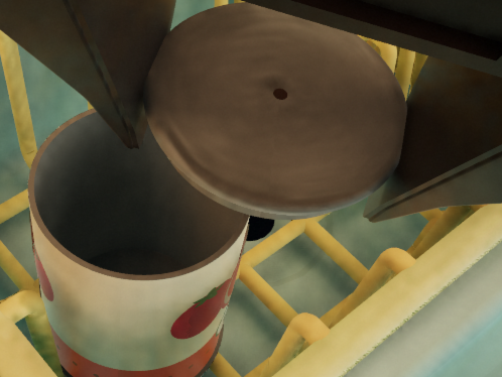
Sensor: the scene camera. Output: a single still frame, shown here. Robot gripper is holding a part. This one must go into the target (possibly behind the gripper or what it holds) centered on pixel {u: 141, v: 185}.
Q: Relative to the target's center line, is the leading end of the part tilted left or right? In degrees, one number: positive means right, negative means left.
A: -4
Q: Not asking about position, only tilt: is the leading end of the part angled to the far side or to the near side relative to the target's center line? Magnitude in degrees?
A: Far side, 1°
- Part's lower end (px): [269, 123]
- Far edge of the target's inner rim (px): [156, 106]
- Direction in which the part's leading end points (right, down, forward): [-0.12, 0.48, 0.87]
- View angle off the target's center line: 38°
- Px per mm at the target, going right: 5.1
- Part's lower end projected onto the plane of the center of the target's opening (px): [253, 190]
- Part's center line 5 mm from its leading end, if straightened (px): [274, 104]
